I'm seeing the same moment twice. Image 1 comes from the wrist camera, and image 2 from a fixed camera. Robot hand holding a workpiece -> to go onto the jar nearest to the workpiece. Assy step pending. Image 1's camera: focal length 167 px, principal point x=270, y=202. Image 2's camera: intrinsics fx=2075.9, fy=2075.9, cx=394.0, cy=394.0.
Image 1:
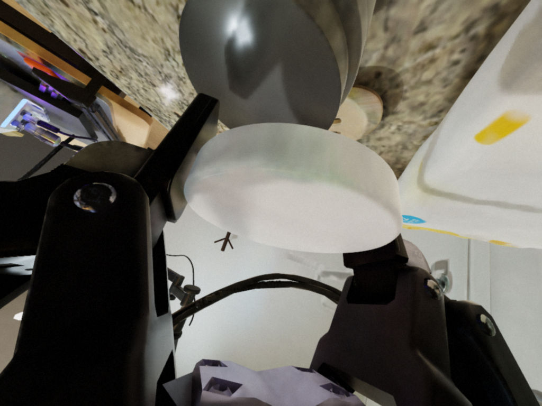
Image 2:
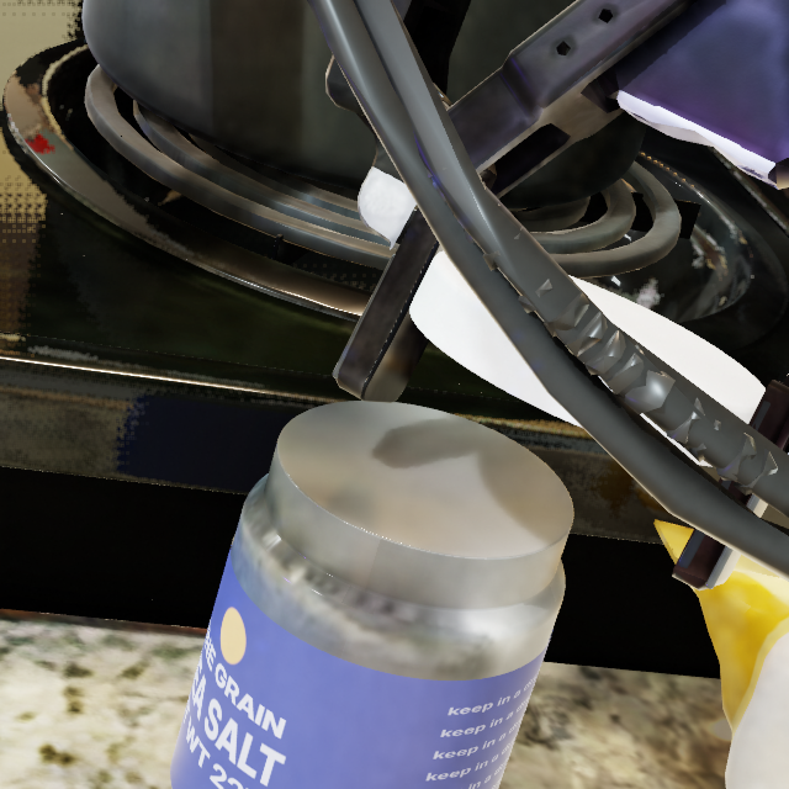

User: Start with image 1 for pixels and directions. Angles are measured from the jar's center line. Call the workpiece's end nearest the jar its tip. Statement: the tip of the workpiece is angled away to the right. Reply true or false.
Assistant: false

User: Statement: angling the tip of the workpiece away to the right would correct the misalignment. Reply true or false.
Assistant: true

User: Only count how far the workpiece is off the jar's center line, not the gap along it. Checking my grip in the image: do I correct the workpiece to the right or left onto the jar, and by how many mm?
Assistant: Left, 23 mm

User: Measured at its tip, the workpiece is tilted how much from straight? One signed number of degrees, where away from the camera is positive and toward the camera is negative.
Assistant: +11.1°

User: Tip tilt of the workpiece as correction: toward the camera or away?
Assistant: As correction, the tip should be tilted 11.1° toward the camera.

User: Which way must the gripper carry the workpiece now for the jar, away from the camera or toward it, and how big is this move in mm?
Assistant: Toward the camera, 5 mm.

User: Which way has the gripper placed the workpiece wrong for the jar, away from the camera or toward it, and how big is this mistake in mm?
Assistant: Away from the camera, 5 mm.

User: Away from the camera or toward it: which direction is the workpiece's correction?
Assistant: Toward the camera.
